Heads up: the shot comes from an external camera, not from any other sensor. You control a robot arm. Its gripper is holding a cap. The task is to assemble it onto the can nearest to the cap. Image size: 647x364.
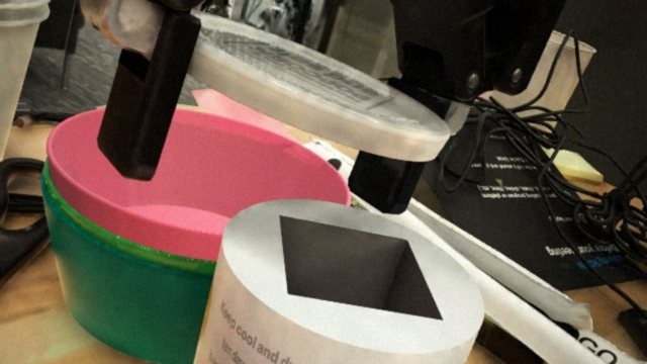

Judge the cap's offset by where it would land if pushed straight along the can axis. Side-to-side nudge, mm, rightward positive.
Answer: 27.3 mm
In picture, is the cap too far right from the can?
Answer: No
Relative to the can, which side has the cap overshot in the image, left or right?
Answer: Left
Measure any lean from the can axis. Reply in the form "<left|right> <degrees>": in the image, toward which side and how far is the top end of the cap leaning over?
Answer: right 6
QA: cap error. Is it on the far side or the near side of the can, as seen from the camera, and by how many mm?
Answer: Far side, 3.9 mm
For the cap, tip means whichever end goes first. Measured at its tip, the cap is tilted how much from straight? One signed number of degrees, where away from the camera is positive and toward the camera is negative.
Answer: -6°
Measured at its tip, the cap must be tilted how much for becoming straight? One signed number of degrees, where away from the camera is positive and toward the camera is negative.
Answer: +6°
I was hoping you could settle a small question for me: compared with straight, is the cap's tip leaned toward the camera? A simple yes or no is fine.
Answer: Yes
